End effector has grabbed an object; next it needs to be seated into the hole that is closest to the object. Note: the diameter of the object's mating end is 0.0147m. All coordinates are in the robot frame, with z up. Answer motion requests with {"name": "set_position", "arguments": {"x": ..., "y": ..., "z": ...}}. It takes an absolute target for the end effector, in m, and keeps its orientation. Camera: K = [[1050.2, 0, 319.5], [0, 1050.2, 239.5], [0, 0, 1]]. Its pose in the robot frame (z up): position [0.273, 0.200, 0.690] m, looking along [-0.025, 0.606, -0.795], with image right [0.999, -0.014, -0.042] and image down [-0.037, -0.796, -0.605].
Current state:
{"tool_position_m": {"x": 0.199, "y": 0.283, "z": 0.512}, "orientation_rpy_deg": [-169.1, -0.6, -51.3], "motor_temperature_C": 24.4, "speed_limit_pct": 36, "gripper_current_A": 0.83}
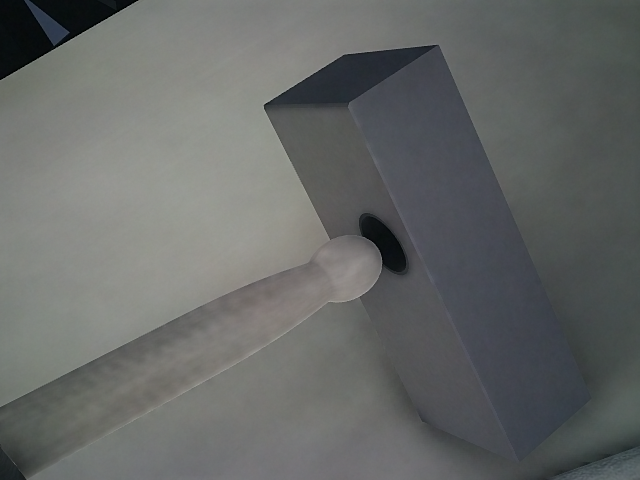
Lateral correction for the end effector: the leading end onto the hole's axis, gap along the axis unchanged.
{"name": "set_position", "arguments": {"x": 0.199, "y": 0.283, "z": 0.512}}
